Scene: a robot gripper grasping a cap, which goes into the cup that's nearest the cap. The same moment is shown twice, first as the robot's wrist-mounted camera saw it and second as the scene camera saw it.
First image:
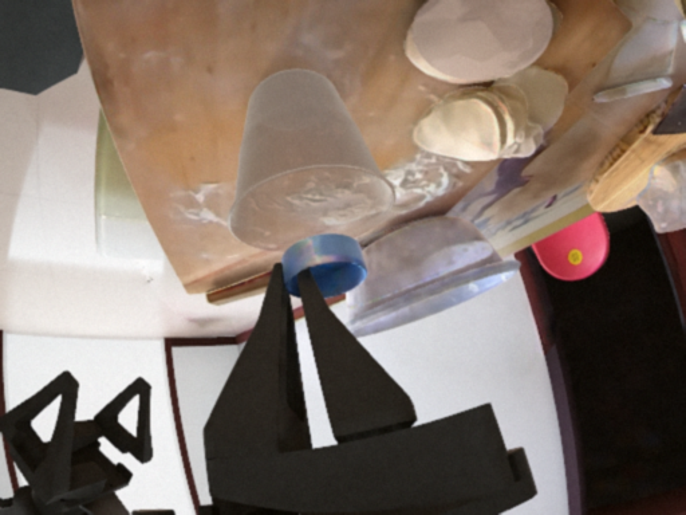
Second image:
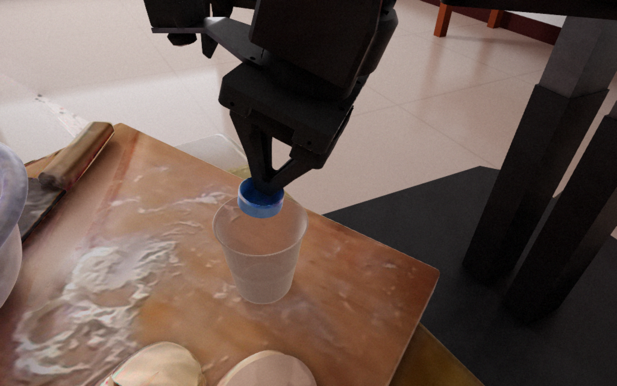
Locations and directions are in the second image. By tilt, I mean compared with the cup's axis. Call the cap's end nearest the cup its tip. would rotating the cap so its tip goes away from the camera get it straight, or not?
no

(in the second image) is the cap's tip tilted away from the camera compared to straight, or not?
yes

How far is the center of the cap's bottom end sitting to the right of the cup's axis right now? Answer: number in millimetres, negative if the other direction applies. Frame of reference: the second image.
-0.1
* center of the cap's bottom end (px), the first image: (321, 255)
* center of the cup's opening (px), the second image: (260, 220)
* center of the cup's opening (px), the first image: (313, 217)
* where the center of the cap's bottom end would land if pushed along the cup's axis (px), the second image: (260, 220)
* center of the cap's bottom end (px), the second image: (260, 203)

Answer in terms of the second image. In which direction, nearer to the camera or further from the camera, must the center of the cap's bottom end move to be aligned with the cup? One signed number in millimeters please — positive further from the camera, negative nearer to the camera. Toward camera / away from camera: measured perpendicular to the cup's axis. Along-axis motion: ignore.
0.4
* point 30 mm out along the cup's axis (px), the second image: (259, 189)
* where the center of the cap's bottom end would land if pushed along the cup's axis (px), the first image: (314, 217)
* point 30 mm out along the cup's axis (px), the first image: (325, 283)
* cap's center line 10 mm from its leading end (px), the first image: (325, 276)
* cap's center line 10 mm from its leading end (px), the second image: (261, 193)
